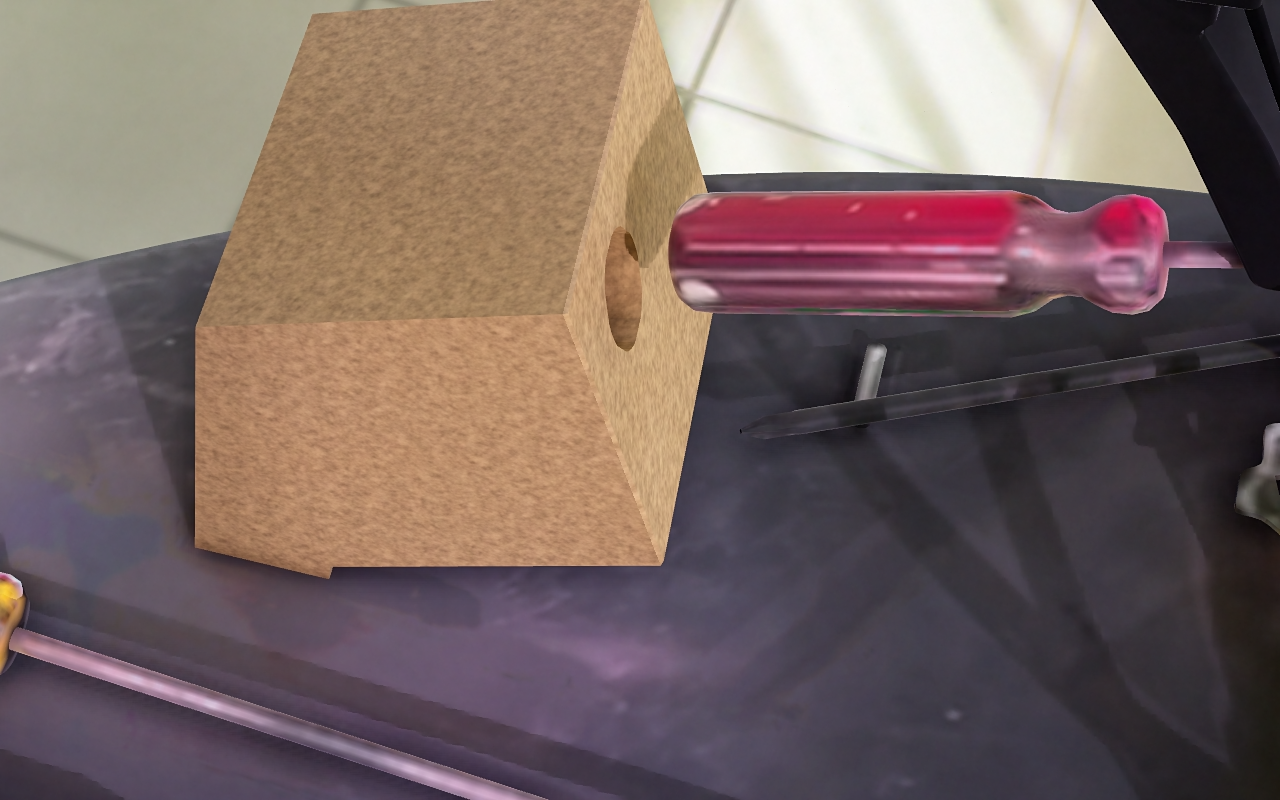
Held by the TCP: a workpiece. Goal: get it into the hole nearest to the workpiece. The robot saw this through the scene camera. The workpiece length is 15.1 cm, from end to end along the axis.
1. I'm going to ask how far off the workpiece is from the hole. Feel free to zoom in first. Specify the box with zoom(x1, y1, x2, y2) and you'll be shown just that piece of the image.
zoom(430, 0, 1210, 780)
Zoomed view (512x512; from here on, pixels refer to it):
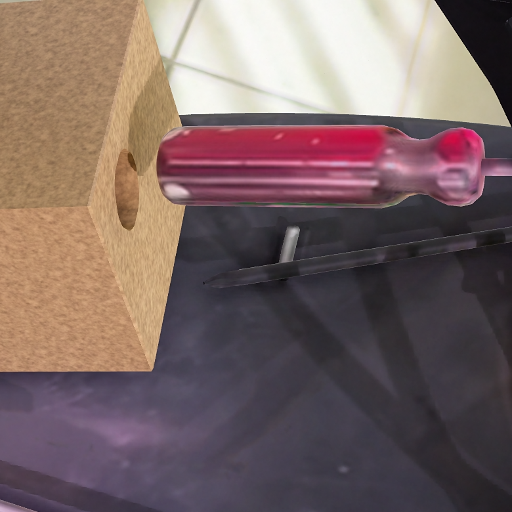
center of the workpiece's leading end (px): (161, 165)
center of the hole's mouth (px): (127, 189)
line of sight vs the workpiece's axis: 69 degrees
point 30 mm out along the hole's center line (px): (264, 184)
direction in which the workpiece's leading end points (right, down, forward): [-0.93, -0.03, 0.37]
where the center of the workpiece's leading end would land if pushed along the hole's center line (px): (124, 167)
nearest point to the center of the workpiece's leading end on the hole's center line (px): (163, 188)
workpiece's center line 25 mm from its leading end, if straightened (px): (277, 160)
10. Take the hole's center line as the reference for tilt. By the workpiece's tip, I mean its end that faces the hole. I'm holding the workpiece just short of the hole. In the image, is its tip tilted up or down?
Up
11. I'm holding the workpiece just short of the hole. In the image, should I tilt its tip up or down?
Down
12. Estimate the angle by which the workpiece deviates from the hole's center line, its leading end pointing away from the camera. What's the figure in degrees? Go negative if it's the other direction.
5
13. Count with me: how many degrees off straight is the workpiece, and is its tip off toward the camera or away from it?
5 degrees, away from the camera.
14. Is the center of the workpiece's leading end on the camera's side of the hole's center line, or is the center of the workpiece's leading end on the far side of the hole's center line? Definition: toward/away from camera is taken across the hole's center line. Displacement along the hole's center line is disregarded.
camera's side
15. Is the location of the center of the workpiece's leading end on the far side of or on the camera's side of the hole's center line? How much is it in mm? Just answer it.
1 mm to the camera's side
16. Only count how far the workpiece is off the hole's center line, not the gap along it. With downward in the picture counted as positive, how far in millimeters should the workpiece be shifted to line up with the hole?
+5 mm
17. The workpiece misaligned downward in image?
No
